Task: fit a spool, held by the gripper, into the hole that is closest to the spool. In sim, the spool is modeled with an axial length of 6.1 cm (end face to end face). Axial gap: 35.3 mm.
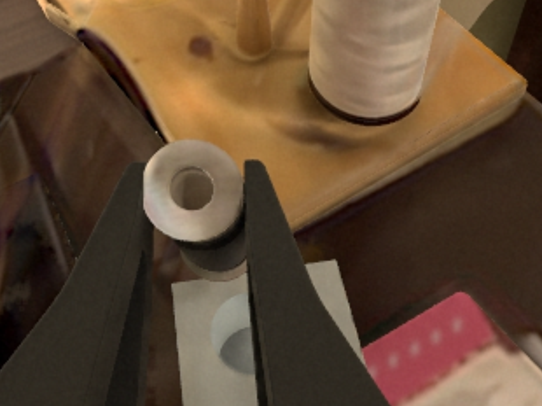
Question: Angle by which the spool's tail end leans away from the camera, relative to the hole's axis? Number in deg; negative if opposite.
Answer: -19.5
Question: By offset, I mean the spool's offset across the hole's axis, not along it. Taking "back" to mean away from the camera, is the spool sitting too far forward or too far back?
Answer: too far back
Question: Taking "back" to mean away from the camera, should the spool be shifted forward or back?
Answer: forward
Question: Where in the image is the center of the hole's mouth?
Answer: [252, 332]
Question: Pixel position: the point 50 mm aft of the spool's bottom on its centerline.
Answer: [195, 204]
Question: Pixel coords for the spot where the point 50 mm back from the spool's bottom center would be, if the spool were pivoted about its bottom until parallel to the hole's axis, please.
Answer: [197, 122]
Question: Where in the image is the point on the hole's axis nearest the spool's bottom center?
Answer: [245, 276]
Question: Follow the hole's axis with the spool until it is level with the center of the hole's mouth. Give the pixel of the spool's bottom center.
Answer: [229, 299]
